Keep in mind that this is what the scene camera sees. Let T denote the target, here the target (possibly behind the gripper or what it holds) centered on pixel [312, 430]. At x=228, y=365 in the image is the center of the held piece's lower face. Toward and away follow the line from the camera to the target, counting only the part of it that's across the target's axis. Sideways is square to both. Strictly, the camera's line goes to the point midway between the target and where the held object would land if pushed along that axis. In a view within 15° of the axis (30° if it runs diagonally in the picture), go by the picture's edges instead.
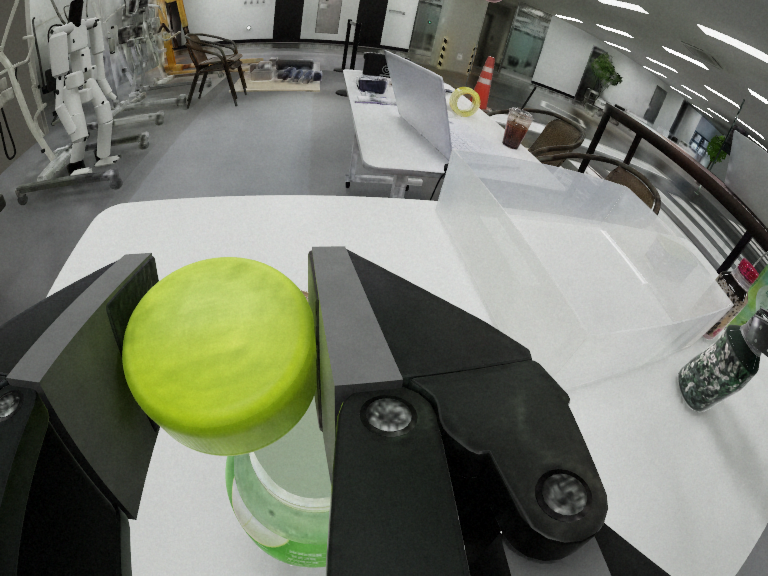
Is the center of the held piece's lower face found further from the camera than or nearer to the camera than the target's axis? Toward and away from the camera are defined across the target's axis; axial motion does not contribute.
further
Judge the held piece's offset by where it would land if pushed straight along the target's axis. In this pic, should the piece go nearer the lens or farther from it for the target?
Nearer
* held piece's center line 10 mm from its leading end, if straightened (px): x=214, y=330
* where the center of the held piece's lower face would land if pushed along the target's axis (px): x=247, y=408
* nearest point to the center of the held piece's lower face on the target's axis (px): x=310, y=393
